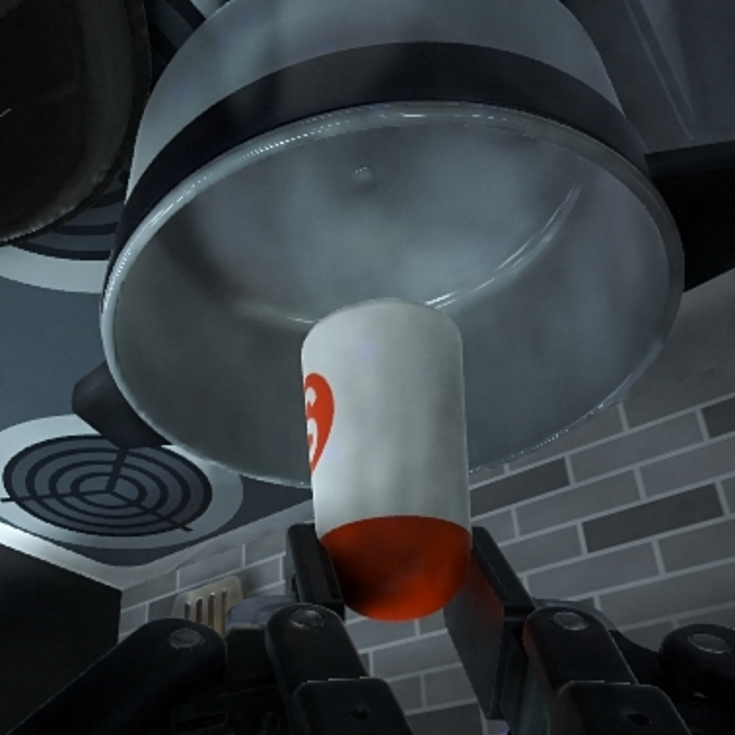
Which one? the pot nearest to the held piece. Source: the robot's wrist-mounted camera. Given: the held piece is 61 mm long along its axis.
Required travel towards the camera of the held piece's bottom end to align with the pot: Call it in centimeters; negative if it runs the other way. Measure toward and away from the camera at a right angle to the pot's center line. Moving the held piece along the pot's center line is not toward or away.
-0.88
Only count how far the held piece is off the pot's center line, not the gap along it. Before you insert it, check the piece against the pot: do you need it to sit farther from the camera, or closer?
Farther
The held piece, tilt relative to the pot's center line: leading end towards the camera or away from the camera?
Towards
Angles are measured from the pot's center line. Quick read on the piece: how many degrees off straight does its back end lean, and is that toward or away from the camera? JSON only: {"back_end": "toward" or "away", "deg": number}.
{"back_end": "away", "deg": 5}
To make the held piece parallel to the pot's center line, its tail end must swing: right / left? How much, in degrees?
1 degree right
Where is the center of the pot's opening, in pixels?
[380, 357]
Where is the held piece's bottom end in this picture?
[379, 340]
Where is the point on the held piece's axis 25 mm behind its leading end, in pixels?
[386, 444]
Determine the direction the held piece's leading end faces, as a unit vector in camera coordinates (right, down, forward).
[0.01, -0.91, 0.40]
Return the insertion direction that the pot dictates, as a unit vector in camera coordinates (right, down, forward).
[0.01, -0.88, 0.48]
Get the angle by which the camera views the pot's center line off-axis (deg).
52
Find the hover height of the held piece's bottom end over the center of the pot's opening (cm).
0.25
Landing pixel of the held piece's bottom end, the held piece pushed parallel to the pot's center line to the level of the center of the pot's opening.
[378, 331]
